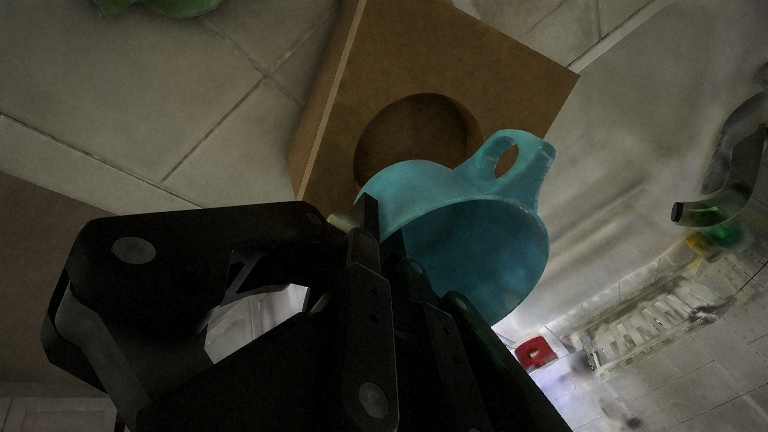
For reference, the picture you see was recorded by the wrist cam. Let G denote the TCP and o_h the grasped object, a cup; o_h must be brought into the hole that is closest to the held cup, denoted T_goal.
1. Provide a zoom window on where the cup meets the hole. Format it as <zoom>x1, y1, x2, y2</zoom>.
<zoom>180, 0, 550, 370</zoom>
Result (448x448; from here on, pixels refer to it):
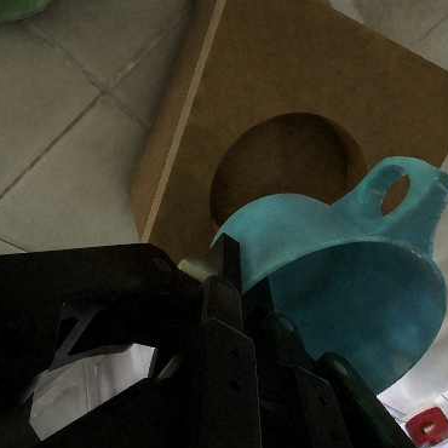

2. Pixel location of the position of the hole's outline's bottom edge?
[287, 270]

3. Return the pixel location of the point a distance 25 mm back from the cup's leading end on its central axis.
[291, 284]

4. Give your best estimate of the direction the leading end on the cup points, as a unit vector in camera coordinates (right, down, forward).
[-0.25, -0.59, 0.77]

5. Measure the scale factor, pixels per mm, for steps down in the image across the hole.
1.9

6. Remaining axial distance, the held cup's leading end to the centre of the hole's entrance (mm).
9 mm

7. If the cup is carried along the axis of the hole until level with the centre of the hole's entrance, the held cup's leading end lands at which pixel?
[270, 244]

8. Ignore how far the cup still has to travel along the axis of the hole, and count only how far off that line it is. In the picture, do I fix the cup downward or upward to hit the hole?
Fix it upward in the picture.

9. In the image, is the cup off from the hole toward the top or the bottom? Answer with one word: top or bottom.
bottom

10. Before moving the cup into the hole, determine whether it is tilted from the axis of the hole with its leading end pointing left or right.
left

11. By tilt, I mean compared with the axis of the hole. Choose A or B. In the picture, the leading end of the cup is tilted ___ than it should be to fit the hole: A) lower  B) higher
B

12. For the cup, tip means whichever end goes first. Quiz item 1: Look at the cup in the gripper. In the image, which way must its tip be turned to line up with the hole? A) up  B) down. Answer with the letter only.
B

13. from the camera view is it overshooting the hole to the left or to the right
to the left
